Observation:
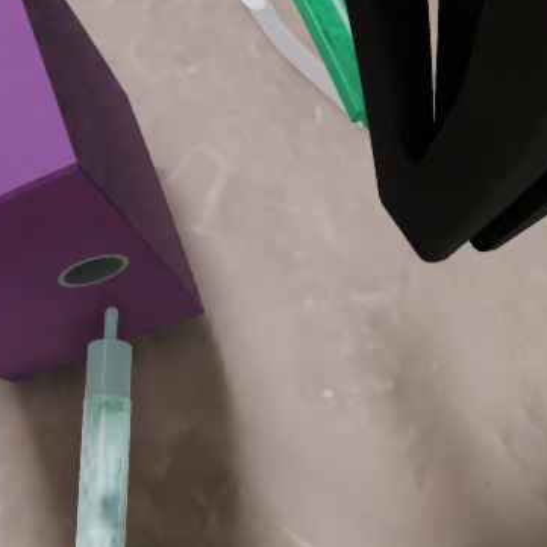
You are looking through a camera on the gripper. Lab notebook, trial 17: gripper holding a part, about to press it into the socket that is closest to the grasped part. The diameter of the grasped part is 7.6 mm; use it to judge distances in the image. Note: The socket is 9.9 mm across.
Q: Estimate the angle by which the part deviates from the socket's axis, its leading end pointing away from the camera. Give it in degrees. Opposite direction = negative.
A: 8

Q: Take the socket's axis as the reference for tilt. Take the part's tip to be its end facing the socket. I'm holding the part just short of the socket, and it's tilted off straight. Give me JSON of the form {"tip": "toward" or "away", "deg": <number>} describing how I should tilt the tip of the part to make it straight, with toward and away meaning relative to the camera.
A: {"tip": "toward", "deg": 8}

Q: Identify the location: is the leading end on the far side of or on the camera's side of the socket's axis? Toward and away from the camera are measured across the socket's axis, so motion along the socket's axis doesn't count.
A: Far side

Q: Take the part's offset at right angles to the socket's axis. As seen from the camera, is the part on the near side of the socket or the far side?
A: far

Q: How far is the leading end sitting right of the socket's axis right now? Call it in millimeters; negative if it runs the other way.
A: 1.1

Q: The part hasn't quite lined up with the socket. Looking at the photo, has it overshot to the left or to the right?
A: It has overshot to the right.

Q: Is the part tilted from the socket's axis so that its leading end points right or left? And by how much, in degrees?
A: Right, 18°

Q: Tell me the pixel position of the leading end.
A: [111, 307]

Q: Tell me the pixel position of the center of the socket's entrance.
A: [93, 271]

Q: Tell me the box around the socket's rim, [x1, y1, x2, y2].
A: [63, 257, 122, 284]

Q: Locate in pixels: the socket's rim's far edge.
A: [96, 281]

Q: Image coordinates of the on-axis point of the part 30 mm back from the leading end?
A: [103, 483]

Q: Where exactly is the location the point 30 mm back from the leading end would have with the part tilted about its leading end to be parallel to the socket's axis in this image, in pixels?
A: [163, 478]

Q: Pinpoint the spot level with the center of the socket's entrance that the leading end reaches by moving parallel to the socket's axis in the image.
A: [104, 285]

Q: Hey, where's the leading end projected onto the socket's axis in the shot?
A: [100, 294]
